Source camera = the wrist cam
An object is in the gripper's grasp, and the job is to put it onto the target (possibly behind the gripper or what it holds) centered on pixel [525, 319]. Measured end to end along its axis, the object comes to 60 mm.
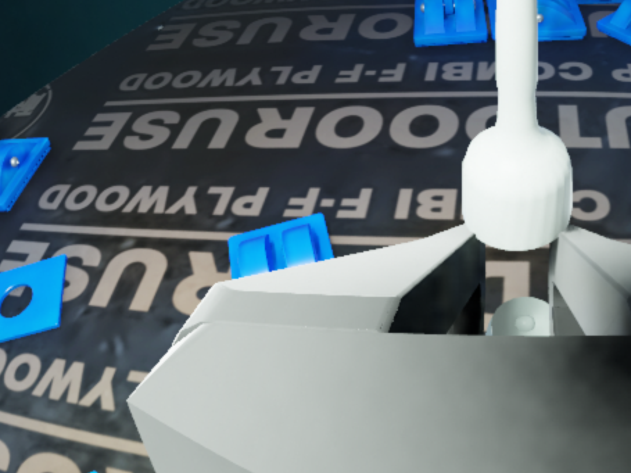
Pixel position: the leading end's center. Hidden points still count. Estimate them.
[516, 210]

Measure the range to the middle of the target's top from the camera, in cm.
13.0 cm

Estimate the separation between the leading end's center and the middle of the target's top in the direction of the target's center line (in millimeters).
28.0

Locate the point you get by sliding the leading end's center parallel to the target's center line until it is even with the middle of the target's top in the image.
[516, 310]

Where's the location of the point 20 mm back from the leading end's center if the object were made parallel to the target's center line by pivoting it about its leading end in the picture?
[516, 113]

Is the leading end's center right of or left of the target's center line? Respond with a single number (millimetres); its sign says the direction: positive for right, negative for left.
-1.7

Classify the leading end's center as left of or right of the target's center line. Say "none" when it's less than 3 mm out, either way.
none

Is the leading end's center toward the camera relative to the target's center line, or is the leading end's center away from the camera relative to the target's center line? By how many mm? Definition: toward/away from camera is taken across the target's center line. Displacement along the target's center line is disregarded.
2.0 mm away

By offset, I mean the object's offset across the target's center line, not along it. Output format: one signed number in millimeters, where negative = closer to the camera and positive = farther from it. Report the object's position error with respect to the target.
2.0

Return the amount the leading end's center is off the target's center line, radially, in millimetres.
2.6
